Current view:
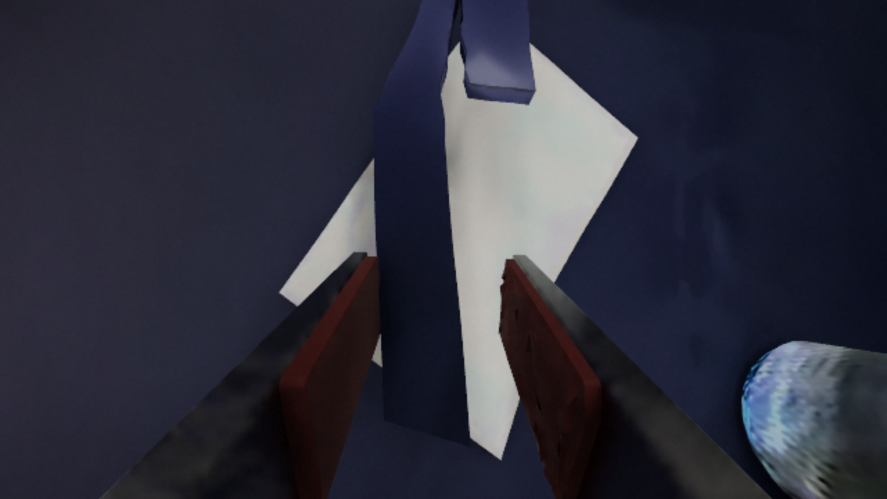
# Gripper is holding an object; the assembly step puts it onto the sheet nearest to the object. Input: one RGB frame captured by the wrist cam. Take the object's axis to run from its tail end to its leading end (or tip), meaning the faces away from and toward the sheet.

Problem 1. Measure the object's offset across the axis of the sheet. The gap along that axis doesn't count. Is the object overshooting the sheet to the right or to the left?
left

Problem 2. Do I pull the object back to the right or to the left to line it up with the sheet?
right

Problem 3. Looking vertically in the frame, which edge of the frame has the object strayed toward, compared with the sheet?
The top edge

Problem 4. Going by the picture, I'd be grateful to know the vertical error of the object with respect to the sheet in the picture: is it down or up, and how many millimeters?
Up, 7.3 mm

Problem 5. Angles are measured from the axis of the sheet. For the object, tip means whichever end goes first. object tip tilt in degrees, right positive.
13
